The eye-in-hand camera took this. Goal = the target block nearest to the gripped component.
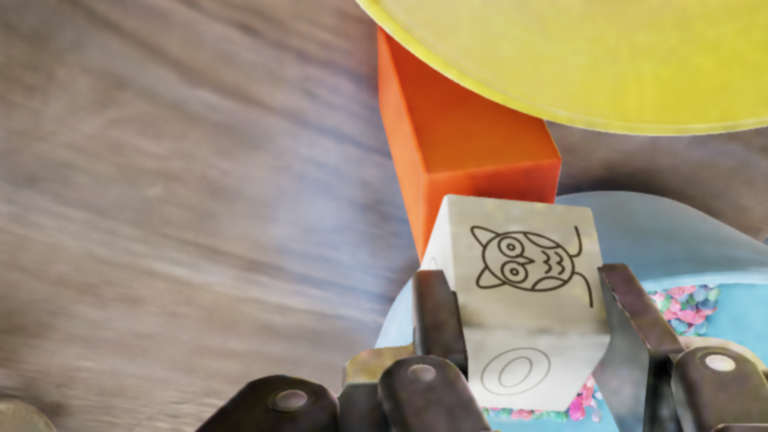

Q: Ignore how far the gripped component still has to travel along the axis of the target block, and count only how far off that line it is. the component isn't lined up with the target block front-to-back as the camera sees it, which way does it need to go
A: forward, toward the camera
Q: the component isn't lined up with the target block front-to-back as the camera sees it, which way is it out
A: back, away from the camera
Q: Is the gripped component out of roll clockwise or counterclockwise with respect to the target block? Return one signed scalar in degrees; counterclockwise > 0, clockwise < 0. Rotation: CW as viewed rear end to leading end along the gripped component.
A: -9.3
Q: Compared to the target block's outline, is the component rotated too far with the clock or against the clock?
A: with
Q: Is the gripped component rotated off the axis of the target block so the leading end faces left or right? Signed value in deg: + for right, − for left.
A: +10.0
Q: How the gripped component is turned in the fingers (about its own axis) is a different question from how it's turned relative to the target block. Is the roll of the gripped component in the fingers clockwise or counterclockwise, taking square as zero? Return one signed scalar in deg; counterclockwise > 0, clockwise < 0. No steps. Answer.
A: -9.3
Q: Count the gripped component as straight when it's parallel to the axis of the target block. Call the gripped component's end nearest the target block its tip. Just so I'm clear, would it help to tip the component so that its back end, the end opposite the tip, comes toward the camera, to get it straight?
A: Yes
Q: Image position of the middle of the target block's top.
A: (489, 218)
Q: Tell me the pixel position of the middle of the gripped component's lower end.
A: (499, 244)
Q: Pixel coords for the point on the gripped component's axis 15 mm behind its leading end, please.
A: (506, 305)
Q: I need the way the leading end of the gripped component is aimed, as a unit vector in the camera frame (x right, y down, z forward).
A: [-0.02, -0.78, 0.63]
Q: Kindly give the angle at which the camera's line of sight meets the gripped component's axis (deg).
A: 53.6°
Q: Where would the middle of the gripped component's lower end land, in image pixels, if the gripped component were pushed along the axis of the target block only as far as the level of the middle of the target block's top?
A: (490, 220)
